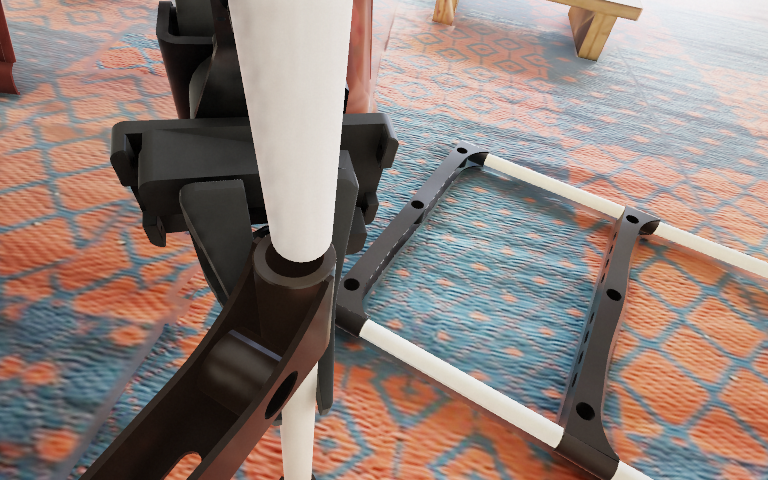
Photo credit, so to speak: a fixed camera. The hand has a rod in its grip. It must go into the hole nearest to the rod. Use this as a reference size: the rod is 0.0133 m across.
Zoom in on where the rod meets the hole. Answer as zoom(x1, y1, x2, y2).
zoom(180, 10, 520, 350)
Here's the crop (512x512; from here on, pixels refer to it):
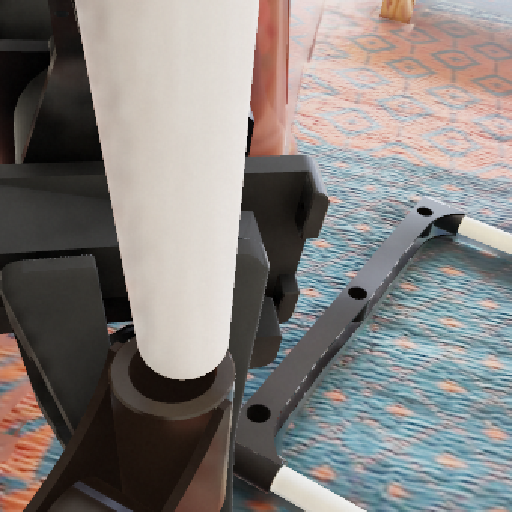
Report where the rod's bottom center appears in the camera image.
(183, 338)
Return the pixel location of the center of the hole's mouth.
(173, 369)
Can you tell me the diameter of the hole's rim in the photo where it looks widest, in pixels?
89
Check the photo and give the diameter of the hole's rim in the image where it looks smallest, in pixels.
65
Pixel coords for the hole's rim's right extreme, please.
(217, 369)
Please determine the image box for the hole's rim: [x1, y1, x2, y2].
[128, 337, 217, 403]
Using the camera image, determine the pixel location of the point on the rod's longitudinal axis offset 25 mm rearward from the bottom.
(179, 240)
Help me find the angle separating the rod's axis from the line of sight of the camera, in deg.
26.9
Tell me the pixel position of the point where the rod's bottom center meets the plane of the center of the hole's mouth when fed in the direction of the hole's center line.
(183, 371)
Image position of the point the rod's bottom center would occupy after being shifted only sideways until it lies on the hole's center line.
(173, 336)
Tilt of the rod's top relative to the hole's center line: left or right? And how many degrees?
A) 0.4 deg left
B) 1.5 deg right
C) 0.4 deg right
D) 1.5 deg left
D
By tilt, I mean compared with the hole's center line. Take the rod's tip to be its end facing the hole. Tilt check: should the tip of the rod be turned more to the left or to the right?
left
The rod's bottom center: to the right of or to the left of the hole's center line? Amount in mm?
1.5 mm right
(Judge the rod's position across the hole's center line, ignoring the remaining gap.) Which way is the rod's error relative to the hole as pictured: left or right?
Right
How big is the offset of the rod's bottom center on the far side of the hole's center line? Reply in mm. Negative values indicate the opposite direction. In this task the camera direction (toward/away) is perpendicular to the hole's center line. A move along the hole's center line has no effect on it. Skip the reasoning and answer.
-0.4
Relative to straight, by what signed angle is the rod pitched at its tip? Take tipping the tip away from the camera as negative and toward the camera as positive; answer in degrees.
-17.4°
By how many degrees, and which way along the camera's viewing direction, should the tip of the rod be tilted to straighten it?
17.4° toward the camera
